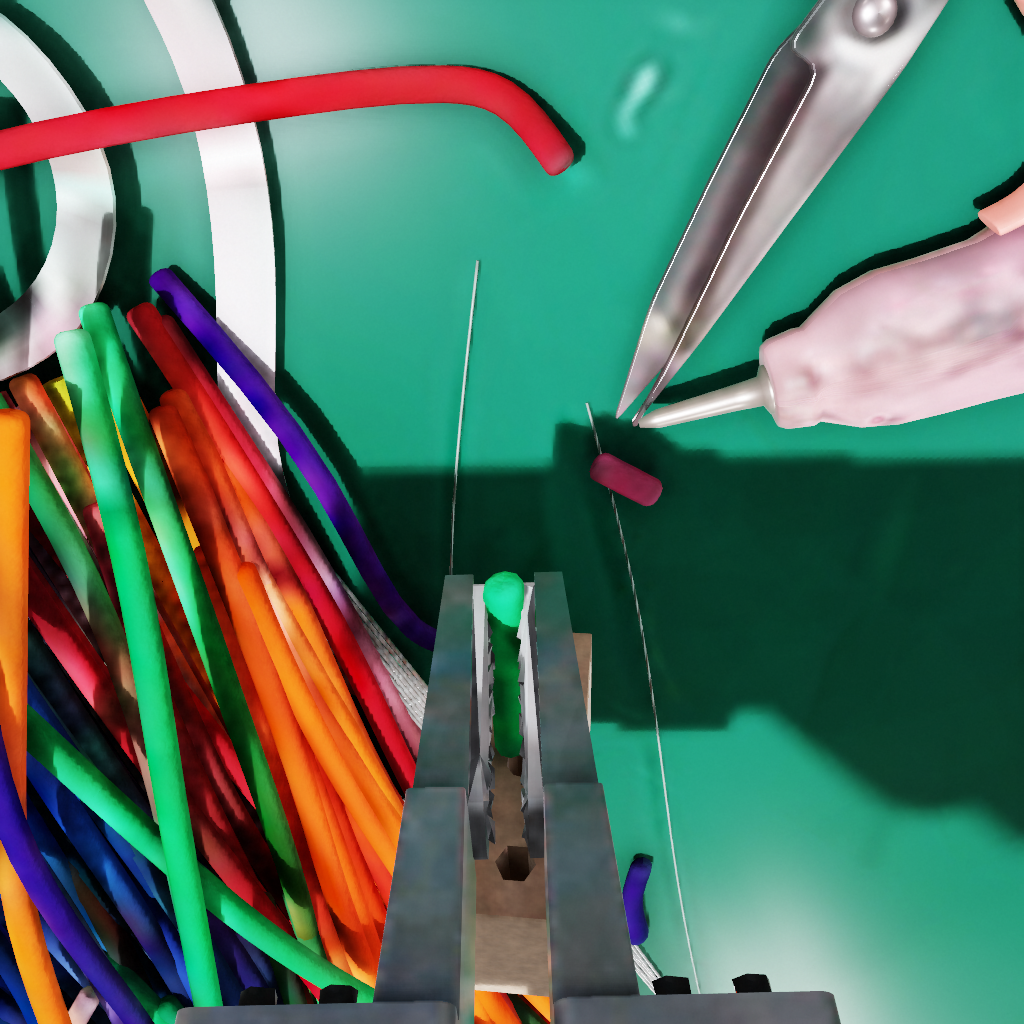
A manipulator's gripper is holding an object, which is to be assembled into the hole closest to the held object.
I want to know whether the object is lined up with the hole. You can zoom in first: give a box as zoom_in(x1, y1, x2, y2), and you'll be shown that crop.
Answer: zoom_in(410, 630, 600, 820)
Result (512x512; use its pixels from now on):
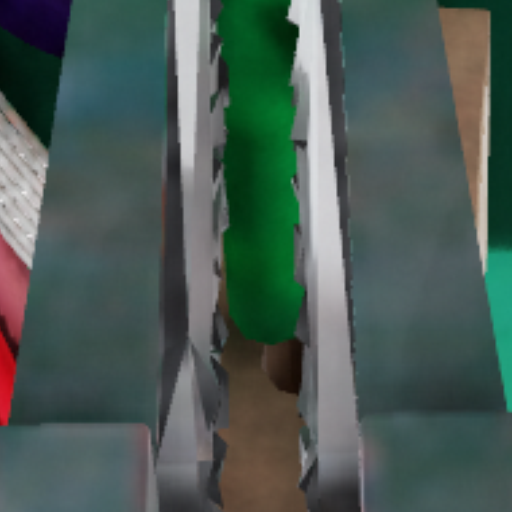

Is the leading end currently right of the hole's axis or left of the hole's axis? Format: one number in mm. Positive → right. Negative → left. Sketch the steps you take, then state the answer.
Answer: Leading end at (276, 314), hole at (314, 350)
Gap along the axis ≈ 1.1 mm
Pushed straight in, it lands at (276, 323)
Its miss has a component of 35.3 px left
Scale that way ≈ 14.56 px/mm
Offset = 35.3 / 14.56 = 2.4 mm
Answer: -2.4

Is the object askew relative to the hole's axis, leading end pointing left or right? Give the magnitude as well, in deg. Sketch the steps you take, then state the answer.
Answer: Leading end at (276, 314)
30 mm back along its center line: (260, 37)
If it were straight, that would be at (252, 35)
The difference has a component of 7.7 px right
At about 16.52 px/mm, that's 7.7 / 16.52 = 0.5 mm
Its back end leans asin(0.5 / 30) = 1° that way, so its leading end points left
Answer: 1° left

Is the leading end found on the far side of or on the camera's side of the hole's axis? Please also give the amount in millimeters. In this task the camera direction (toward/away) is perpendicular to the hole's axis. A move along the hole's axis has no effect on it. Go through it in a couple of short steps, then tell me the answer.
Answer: Leading end at (276, 314), hole at (314, 350)
Gap along the axis ≈ 1.1 mm
Pushed straight in, it lands at (276, 323)
Its miss has a component of 29.9 px away from the camera
Scale that way ≈ 12.66 px/mm
Offset = 29.9 / 12.66 = 2.4 mm
Answer: 2.4 mm to the far side

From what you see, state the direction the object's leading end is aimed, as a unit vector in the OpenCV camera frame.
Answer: [0.03, 0.73, 0.68]

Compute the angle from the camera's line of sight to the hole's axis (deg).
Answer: 32

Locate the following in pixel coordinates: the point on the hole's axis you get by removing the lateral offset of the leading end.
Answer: (313, 341)

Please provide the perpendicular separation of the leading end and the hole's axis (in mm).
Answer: 3.4
